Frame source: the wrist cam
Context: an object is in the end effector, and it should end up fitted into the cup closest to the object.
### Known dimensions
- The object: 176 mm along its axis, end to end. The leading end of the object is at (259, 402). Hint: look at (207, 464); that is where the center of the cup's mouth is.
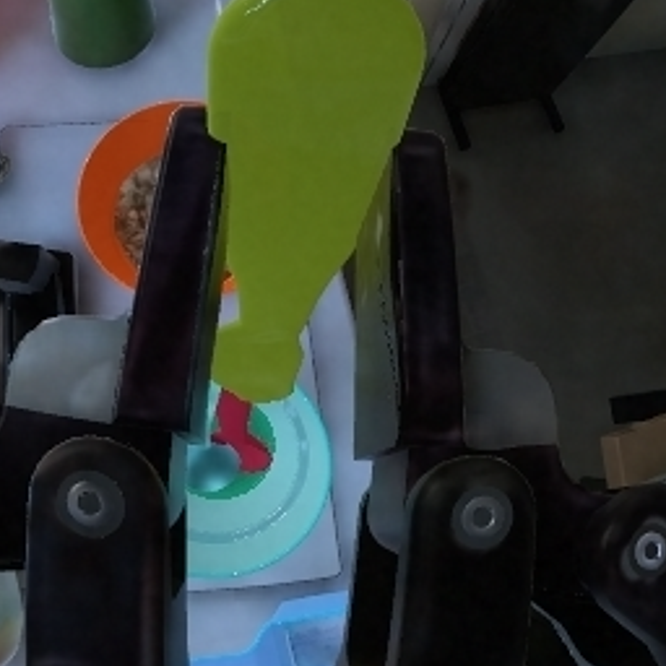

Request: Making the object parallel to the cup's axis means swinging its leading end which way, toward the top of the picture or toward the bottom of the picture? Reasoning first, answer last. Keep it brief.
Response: Leading end at (259, 402)
50 mm back along its center line: (268, 365)
If it were straight, that would be at (267, 398)
The difference has a component of 33.1 px toward the top of the picture
At about 3.69 px/mm, that's 33.1 / 3.69 = 9.0 mm
Its tail end leans asin(9.0 / 50) = 10° that way, so its leading end points toward the bottom of the picture
Answer: up
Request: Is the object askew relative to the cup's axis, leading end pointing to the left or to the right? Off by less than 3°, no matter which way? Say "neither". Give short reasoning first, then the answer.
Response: Leading end at (259, 402)
50 mm back along its center line: (268, 365)
If it were straight, that would be at (267, 398)
The difference has a component of 0.6 px to the right
At about 3.83 px/mm, that's 0.6 / 3.83 = 0.2 mm
Its tail end leans asin(0.2 / 50) = 0° that way
Answer: neither
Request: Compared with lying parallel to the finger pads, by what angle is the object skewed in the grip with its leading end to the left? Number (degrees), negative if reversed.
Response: 0
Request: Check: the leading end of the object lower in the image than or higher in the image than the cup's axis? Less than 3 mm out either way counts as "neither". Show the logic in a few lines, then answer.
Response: Leading end at (259, 402), cup at (207, 464)
Gap along the axis ≈ 6.0 mm
Pushed straight in, it lands at (258, 402)
Its miss has a component of 64.3 px toward the top of the picture
Scale that way ≈ 2.76 px/mm
Offset = 64.3 / 2.76 = 23.3 mm
Answer: higher
